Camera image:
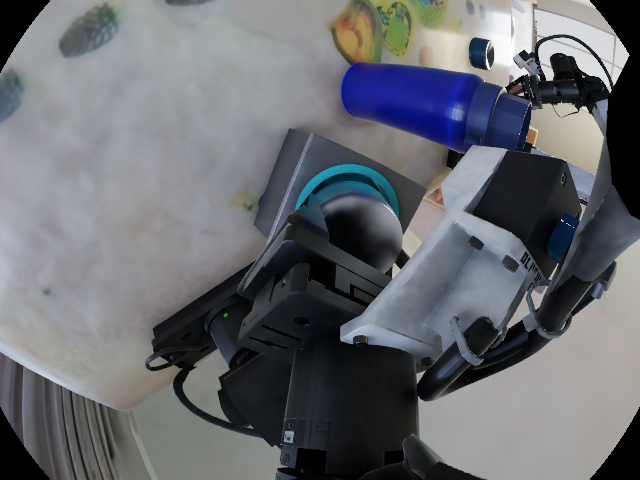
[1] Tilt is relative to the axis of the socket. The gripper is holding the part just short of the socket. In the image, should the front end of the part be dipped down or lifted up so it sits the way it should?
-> down
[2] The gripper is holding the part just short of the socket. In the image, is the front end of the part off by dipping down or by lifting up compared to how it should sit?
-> up
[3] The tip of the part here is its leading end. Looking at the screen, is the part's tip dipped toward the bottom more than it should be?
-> No
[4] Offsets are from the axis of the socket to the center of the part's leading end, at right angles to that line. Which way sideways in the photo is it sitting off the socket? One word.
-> left
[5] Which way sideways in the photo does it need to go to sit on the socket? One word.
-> right
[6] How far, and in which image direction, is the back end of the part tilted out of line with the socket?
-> 2° to the left
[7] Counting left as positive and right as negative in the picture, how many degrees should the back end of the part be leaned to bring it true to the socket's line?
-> -2°
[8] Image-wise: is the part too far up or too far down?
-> Too far down
